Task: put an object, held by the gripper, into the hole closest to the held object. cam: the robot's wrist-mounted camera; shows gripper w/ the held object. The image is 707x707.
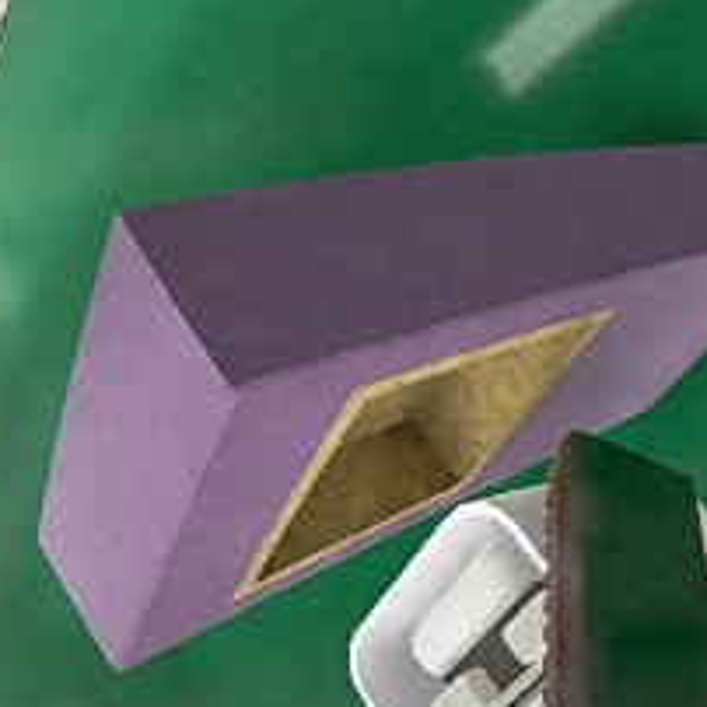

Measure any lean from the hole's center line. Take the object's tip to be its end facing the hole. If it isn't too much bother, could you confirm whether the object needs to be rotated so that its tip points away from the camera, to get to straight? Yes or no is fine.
No
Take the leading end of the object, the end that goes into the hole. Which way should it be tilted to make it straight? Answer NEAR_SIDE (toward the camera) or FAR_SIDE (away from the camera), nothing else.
NEAR_SIDE
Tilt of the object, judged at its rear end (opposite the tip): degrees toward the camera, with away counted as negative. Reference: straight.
7°
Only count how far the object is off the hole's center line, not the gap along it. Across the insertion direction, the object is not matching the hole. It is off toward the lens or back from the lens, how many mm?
Back from the lens, 6.7 mm.
